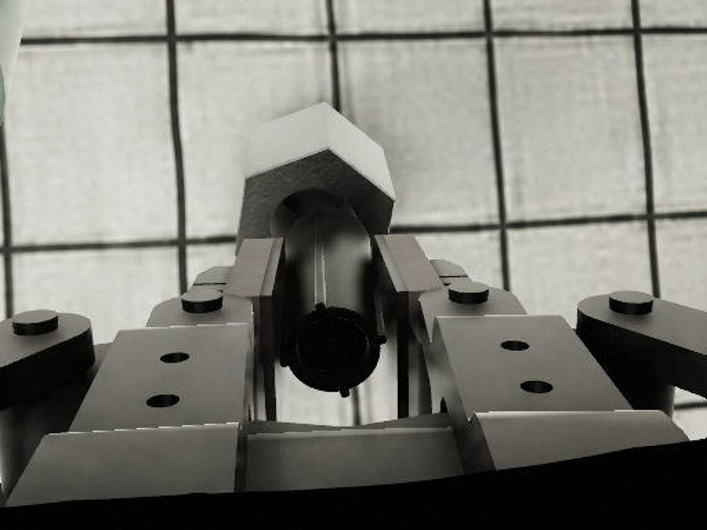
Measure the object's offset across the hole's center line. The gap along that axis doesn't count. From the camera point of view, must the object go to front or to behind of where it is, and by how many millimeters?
To front, 2.4 mm
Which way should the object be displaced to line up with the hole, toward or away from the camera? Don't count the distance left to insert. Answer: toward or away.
toward
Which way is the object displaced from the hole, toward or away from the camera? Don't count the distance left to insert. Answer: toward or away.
away
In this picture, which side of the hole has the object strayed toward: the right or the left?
It has strayed toward the right.
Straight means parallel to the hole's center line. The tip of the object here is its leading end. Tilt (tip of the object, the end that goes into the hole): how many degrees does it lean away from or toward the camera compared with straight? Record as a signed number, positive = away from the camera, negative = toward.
5°
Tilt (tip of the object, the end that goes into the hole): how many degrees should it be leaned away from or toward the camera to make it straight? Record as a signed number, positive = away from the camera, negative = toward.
-5°
